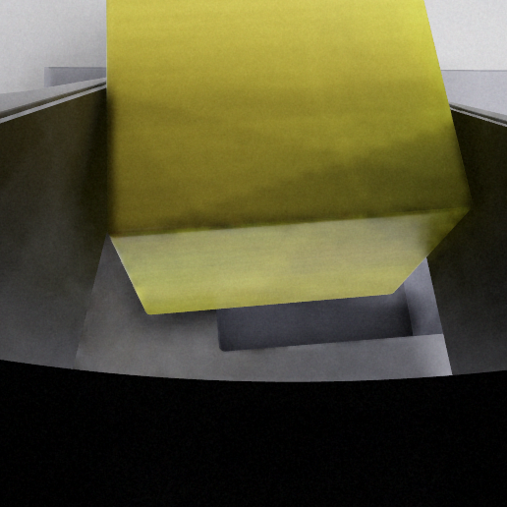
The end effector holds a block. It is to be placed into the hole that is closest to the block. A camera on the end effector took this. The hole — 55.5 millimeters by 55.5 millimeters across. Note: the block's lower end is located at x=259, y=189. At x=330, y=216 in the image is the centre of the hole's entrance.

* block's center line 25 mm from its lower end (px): x=266, y=137
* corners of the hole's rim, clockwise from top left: x=200, y=107, x=421, y=106, x=468, y=331, x=219, y=351
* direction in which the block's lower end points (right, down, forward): [-0.04, 0.42, 0.91]
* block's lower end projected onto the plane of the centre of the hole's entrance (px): x=253, y=200

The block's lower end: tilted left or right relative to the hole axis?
right

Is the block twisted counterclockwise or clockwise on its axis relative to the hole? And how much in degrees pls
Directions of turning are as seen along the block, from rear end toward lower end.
1 degree clockwise

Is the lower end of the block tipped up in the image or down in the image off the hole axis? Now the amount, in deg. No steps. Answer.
2 degrees down

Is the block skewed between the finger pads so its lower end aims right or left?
right

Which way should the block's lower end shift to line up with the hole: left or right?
right

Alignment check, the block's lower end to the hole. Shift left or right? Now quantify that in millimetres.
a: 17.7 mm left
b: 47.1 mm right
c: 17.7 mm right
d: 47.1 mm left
c

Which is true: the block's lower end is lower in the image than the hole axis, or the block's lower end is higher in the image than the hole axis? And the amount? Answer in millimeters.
2.6 mm higher

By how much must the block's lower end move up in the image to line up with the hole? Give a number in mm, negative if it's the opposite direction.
-2.6
